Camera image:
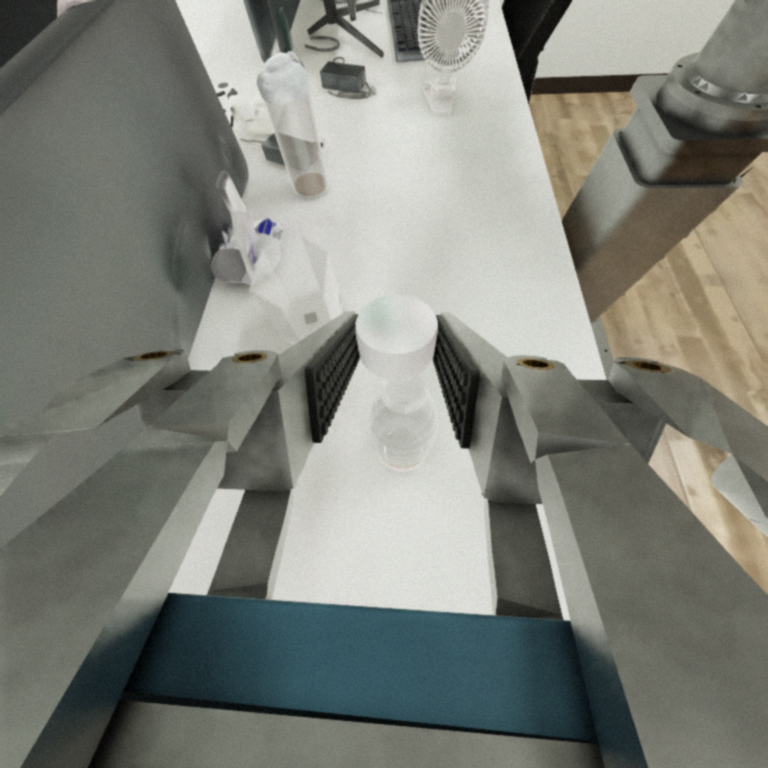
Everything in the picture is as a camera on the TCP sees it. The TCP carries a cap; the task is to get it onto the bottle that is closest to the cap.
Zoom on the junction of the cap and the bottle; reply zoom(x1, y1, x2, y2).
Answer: zoom(310, 260, 460, 410)
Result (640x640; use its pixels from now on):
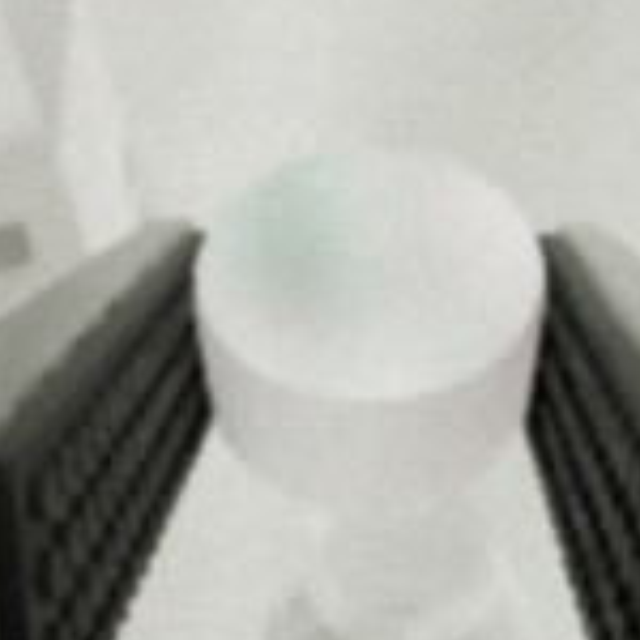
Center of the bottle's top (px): (403, 526)
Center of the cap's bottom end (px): (368, 390)
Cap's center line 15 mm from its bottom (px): (368, 291)
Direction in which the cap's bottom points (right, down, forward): [0.03, 0.54, 0.84]
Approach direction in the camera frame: [0.04, 0.39, 0.92]
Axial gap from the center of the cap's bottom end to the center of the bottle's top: 36.6 mm
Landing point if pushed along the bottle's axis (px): (368, 525)
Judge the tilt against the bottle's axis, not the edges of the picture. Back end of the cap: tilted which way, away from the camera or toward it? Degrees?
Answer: Away from the camera, 9.8°
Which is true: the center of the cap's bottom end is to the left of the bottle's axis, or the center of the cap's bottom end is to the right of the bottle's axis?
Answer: Left
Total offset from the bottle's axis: 4.6 mm
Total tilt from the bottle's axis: 9.8 deg
